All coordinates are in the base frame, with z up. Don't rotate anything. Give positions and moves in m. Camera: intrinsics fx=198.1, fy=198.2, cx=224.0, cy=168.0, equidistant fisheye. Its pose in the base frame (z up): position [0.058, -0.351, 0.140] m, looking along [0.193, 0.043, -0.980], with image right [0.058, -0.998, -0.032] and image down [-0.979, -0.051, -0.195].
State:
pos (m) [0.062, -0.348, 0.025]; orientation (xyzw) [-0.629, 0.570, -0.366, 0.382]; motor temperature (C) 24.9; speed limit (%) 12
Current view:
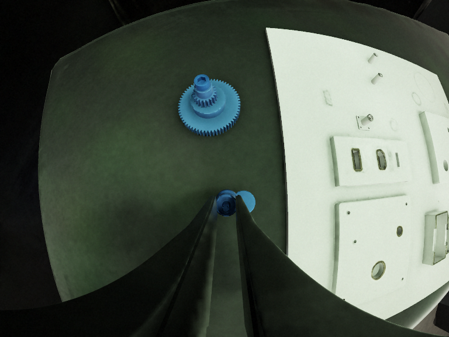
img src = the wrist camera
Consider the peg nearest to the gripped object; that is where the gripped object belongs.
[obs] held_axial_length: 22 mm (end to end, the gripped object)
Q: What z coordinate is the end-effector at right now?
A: 0.025
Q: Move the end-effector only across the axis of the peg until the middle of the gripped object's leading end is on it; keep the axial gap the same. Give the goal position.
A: [0.061, -0.359, 0.025]
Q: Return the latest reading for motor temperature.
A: 24.9 C
